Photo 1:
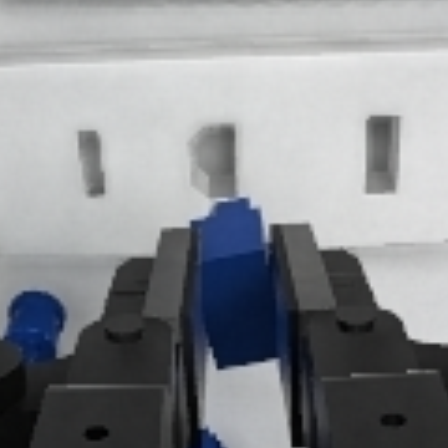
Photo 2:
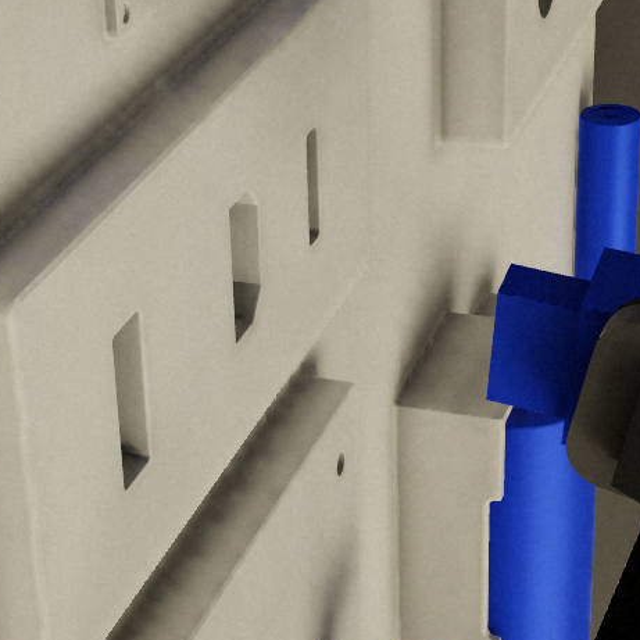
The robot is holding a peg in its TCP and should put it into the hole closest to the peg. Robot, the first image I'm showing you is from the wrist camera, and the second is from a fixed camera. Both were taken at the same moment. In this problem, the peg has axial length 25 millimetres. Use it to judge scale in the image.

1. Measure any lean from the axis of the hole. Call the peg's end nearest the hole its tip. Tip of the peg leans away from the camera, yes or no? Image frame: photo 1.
Yes
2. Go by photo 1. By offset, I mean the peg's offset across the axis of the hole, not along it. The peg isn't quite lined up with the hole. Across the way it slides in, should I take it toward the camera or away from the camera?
away
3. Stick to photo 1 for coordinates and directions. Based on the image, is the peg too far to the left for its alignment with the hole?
No
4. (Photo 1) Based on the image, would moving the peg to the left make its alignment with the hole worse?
No
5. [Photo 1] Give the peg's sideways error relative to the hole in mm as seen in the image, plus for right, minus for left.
+4.6 mm
